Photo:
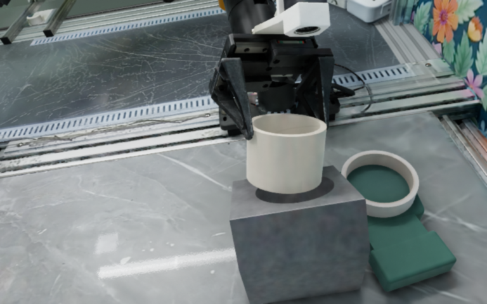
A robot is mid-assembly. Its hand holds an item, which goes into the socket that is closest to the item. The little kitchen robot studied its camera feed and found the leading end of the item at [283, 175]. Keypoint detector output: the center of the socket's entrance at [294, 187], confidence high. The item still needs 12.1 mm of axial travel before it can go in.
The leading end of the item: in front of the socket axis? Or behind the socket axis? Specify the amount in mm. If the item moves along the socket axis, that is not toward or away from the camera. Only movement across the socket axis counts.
Unclear from this view: probably between 4.0 mm behind and 17.0 mm behind. I'd look again from closer, or from another side.
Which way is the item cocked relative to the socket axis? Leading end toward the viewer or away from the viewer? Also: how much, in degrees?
away, 8°
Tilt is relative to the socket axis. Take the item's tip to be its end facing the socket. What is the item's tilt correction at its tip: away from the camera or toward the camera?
The tip needs 8° toward the camera.
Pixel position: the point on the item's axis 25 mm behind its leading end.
[284, 154]
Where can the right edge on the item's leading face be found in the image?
[321, 177]
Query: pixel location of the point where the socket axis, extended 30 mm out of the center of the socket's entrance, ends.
[290, 160]
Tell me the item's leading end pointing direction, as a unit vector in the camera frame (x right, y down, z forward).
[-0.01, 0.93, 0.37]
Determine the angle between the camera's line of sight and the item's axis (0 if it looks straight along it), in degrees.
65°
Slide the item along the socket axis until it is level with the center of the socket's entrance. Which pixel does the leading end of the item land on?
[285, 186]
